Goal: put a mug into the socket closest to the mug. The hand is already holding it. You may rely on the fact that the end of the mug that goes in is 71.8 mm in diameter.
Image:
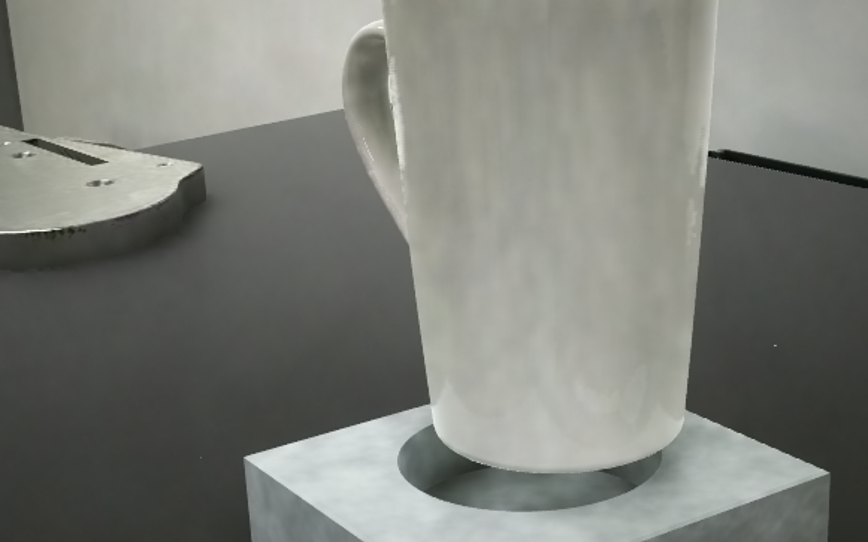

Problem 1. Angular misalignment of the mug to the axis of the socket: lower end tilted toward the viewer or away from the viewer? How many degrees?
Away, 1°
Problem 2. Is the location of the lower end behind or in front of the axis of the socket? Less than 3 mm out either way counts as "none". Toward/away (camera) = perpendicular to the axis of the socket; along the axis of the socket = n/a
none
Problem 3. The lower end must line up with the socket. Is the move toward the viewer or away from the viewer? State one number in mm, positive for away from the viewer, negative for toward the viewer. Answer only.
-2
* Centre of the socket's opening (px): (528, 454)
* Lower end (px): (558, 422)
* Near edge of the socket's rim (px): (529, 511)
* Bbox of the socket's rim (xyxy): [397, 404, 661, 511]
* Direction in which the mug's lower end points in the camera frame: [0.05, 0.93, 0.36]
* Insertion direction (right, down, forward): [0.05, 0.94, 0.34]
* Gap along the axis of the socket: 8 mm
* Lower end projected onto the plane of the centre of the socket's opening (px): (558, 450)
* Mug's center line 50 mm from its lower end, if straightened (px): (554, 249)
